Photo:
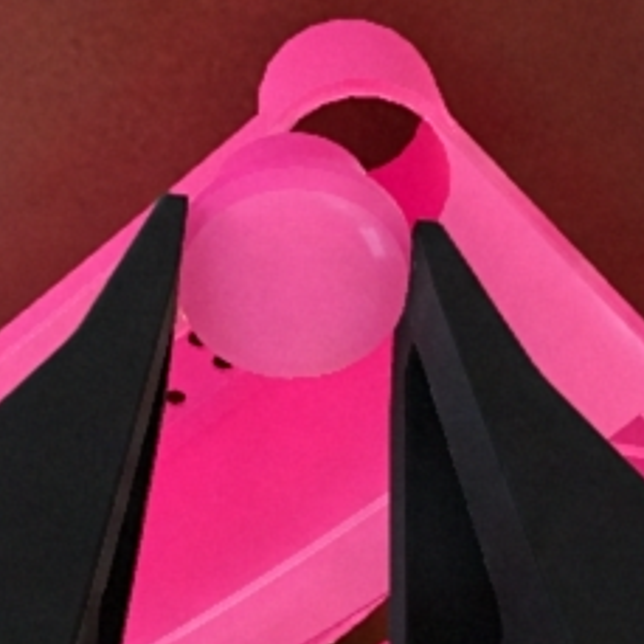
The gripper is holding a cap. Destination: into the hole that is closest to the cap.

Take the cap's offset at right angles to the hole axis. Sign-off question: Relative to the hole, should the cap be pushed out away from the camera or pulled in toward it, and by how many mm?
In toward the camera, 2 mm

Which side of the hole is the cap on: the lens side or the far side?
the far side

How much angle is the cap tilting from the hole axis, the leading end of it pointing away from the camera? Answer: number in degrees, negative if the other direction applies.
-5

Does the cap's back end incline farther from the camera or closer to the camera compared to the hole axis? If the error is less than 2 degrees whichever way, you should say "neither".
Farther

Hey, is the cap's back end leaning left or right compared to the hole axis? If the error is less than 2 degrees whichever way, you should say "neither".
neither

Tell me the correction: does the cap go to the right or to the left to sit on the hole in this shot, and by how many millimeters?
To the right, 10 millimeters

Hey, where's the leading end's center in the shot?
(290, 206)

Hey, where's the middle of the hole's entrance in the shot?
(361, 179)

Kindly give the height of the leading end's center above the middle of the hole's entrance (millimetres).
2 mm

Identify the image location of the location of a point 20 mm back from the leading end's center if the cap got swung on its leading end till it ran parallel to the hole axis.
(291, 276)

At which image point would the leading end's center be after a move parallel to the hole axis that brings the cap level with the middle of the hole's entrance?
(290, 201)
